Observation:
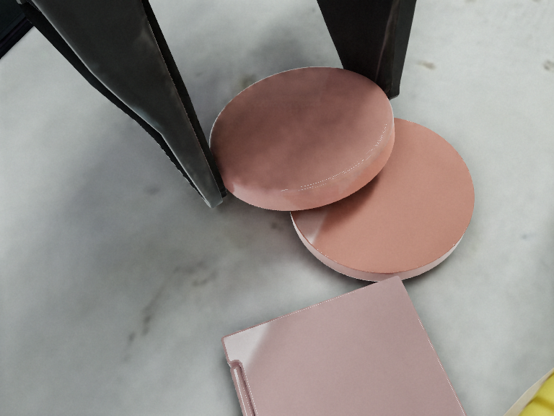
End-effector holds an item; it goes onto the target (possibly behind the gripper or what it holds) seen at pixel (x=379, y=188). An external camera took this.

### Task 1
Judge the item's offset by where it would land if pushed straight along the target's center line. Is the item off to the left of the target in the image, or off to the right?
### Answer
It's off to the left.
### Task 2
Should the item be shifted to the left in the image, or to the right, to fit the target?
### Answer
It should be shifted to the right.
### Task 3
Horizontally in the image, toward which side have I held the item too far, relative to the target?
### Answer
The left.
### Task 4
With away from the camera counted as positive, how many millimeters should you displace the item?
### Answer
-13 mm
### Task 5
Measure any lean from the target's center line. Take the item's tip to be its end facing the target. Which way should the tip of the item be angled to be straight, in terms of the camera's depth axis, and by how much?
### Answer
Away from the camera, 10°
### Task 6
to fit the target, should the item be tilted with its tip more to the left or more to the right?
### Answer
left
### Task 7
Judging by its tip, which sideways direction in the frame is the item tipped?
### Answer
Right
